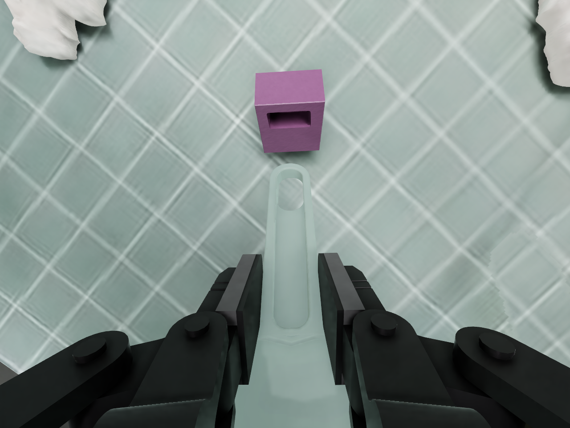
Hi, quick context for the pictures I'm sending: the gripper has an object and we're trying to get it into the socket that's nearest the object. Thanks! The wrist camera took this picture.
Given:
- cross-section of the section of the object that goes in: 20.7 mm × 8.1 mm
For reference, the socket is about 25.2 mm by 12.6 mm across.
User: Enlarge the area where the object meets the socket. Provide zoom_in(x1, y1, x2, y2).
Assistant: zoom_in(110, 30, 410, 330)
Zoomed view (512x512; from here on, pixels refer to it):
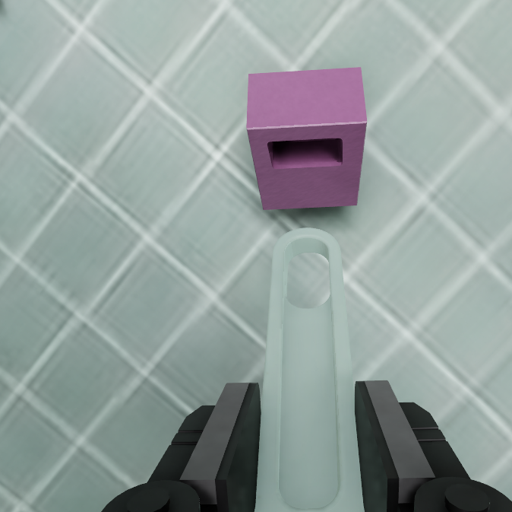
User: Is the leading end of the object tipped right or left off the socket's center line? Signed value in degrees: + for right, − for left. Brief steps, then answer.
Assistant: Leading end at (308, 235)
50 mm back along its center line: (308, 380)
If it were straight, that would be at (313, 392)
The difference has a component of 4.1 px left
At about 3.86 px/mm, that's 4.1 / 3.86 = 1.1 mm
Its rear end leans asin(1.1 / 50) = 1° that way, so its leading end points right
Answer: +1
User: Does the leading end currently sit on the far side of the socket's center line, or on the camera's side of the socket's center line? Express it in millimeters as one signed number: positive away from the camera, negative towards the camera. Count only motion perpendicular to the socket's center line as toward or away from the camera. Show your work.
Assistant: Leading end at (308, 235), socket at (306, 154)
Gap along the axis ≈ 30.6 mm
Pushed straight in, it lands at (305, 159)
Its miss has a component of 5.7 px away from the camera
Scale that way ≈ 2.16 px/mm
Offset = 5.7 / 2.16 = 2.6 mm
Answer: +2.6
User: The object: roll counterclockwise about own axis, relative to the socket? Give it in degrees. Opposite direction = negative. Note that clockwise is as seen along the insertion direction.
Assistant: -1
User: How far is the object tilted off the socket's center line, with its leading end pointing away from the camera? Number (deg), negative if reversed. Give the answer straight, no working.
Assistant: +10
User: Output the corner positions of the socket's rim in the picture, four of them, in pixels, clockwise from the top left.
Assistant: (267, 141), (343, 137), (342, 165), (271, 169)
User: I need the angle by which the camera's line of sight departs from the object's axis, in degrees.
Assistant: 46
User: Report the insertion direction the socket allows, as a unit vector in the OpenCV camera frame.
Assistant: [-0.02, -0.92, 0.40]
